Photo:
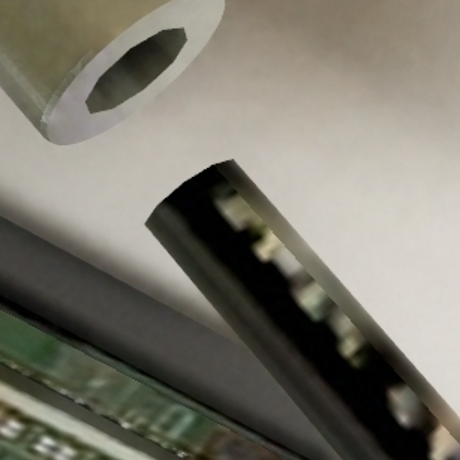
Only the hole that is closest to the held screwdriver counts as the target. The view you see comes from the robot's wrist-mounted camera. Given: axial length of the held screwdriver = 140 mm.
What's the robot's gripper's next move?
Shift the held screwdriver 4 mm right and 3 mm toward the camera. Then slide it straight in.
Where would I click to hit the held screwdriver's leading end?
x=189, y=191
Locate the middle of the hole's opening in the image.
x=138, y=69
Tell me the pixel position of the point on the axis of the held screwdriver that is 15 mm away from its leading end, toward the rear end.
x=298, y=318
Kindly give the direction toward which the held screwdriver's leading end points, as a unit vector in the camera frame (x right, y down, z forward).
[-0.66, -0.75, 0.09]
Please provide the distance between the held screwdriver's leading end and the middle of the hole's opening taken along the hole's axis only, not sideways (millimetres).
11
